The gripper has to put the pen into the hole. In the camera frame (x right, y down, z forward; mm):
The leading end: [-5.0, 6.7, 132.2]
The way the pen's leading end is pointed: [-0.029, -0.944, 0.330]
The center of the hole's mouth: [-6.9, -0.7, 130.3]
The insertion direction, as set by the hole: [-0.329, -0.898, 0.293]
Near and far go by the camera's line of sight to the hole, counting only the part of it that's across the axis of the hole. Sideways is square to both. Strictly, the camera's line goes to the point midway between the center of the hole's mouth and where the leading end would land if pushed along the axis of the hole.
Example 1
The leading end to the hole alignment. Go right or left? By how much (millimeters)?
right, 0.5 mm
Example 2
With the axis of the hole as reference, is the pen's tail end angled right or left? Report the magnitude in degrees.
left, 17 degrees
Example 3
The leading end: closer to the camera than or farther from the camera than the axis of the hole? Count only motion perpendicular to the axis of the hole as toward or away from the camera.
farther
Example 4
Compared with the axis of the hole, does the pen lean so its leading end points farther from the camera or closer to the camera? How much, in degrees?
farther, 2 degrees
